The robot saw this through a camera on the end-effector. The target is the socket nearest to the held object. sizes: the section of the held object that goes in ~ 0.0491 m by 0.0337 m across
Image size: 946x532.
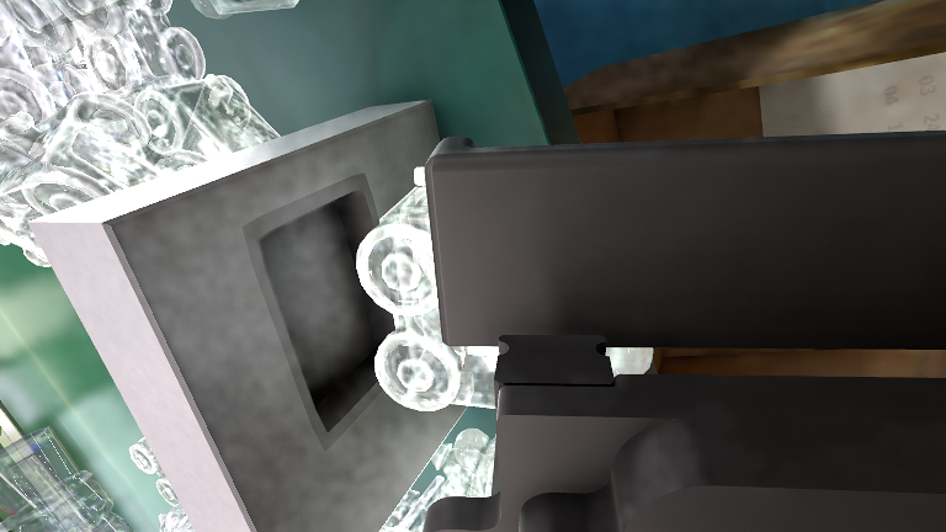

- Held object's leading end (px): [389, 290]
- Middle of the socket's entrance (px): [344, 305]
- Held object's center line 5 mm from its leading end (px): [407, 291]
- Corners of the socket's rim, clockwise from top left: [253, 239], [362, 183], [407, 351], [325, 436]
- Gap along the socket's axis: 9 mm
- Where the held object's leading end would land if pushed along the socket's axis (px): [362, 288]

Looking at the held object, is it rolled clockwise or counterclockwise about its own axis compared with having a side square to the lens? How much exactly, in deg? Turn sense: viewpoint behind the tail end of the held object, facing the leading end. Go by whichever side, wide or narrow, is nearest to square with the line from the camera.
29 degrees counterclockwise

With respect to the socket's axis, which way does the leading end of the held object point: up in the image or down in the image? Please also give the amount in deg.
3 degrees down

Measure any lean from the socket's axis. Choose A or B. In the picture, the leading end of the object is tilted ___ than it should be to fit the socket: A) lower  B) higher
A

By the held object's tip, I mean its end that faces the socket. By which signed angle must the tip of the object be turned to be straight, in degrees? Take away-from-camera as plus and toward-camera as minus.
+16°

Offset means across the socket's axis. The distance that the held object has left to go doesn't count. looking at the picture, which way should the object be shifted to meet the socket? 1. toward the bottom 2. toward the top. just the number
1

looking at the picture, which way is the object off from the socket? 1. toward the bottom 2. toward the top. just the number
2

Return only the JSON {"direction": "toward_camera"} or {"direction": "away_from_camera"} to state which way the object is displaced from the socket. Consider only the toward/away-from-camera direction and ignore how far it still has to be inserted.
{"direction": "away_from_camera"}
